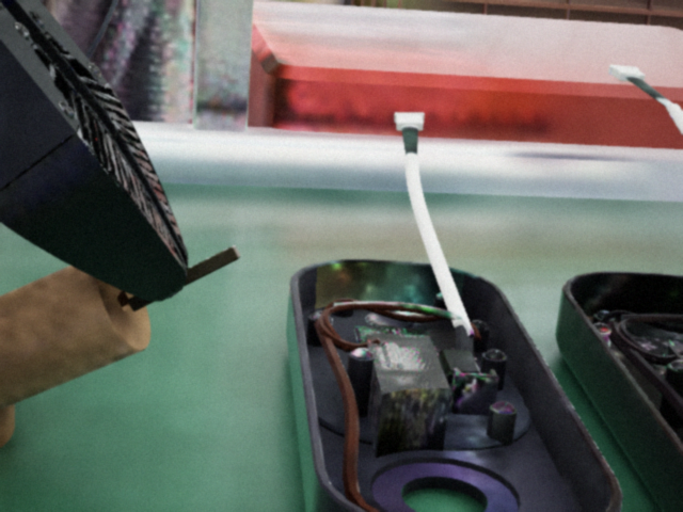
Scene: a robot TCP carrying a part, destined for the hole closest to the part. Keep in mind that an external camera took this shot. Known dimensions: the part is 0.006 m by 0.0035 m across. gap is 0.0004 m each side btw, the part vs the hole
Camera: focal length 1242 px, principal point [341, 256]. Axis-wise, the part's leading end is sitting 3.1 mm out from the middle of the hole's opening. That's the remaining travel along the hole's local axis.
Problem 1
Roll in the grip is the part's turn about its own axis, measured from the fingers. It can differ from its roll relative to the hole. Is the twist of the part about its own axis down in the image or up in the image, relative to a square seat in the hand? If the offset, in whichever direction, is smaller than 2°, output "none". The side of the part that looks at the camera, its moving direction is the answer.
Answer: up
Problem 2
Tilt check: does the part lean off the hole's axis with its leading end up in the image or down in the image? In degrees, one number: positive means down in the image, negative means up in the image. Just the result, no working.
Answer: 4
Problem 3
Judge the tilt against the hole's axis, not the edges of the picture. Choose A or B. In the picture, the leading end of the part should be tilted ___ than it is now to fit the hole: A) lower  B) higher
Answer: B
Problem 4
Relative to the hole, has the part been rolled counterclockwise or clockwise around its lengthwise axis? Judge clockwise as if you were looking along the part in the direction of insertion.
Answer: clockwise
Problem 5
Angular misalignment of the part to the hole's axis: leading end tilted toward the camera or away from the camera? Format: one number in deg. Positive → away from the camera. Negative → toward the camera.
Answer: -8
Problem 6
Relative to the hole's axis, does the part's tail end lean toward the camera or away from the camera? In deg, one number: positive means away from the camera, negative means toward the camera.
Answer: 8
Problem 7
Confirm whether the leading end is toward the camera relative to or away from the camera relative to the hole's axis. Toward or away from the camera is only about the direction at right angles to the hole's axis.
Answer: toward
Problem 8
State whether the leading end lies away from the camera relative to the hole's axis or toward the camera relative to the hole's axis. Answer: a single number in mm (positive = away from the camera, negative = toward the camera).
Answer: -3.7
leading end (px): [132, 304]
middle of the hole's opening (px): [123, 300]
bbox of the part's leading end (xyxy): [126, 296, 137, 312]
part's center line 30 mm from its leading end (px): [236, 251]
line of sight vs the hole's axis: 69°
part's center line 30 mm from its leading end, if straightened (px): [237, 260]
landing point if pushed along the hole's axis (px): [121, 309]
